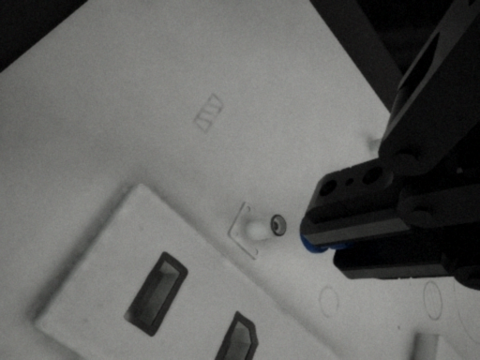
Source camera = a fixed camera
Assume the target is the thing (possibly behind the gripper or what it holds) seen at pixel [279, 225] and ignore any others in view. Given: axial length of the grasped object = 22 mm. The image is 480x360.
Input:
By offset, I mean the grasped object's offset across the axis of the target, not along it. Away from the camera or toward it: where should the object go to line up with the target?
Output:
Toward it

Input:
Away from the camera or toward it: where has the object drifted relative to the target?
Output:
Away from it

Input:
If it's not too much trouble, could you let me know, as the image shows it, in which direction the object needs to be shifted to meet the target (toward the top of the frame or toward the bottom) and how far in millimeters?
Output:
Toward the top of the frame, 5 mm
